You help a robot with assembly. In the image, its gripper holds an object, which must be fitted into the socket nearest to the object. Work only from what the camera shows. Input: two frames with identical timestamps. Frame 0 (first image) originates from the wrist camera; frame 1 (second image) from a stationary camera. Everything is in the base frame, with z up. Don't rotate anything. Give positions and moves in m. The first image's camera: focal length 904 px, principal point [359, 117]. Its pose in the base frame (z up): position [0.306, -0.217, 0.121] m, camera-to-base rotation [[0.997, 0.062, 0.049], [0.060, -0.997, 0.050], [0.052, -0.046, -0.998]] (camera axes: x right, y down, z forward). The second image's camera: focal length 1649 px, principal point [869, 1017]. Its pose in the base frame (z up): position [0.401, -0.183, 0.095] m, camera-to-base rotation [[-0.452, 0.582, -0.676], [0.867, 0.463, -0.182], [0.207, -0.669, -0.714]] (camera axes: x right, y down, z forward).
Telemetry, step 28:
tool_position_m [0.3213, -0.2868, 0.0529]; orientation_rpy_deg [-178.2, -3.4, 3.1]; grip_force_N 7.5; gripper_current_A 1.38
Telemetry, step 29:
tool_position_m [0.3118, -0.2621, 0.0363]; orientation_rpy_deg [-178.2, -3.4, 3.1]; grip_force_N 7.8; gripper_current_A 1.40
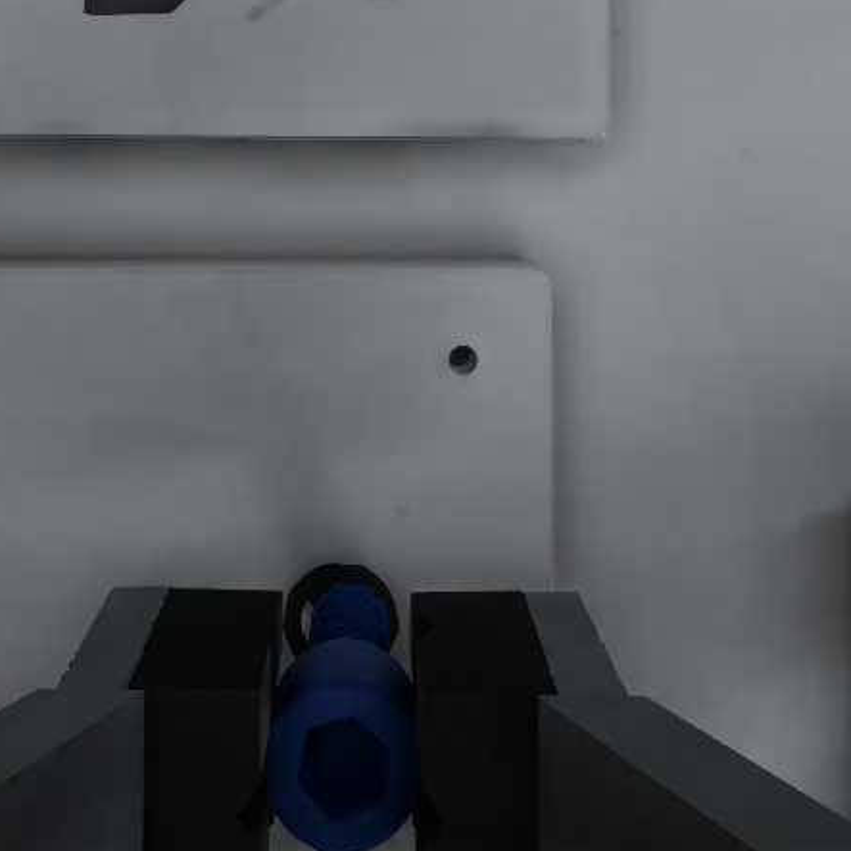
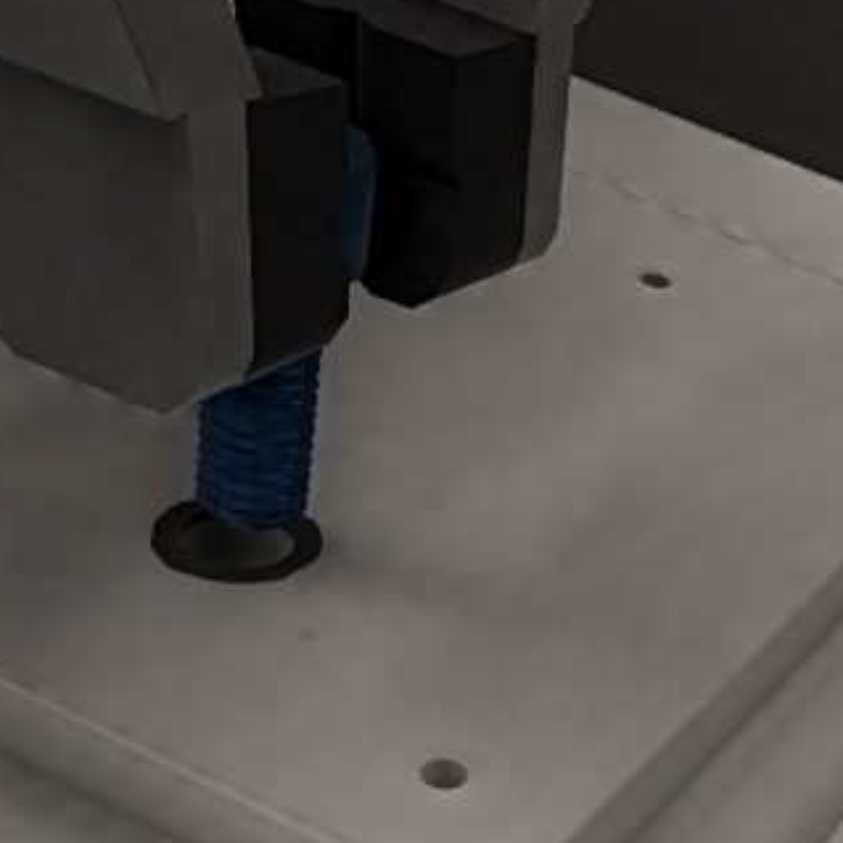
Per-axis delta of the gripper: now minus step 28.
[-0.0095, 0.0247, -0.0166]

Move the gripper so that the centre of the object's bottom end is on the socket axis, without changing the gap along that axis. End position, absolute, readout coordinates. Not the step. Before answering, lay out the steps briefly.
Now at [0.3118, -0.2621, 0.0363]
Move by [-0.0007, -0.0024, 0.0000]
x: 0.3118 - 0.0007 = 0.3111
y: -0.2621 - 0.0024 = -0.2645
z: 0.0363 + 0.0000 = 0.0363
Answer: [0.3111, -0.2645, 0.0363]
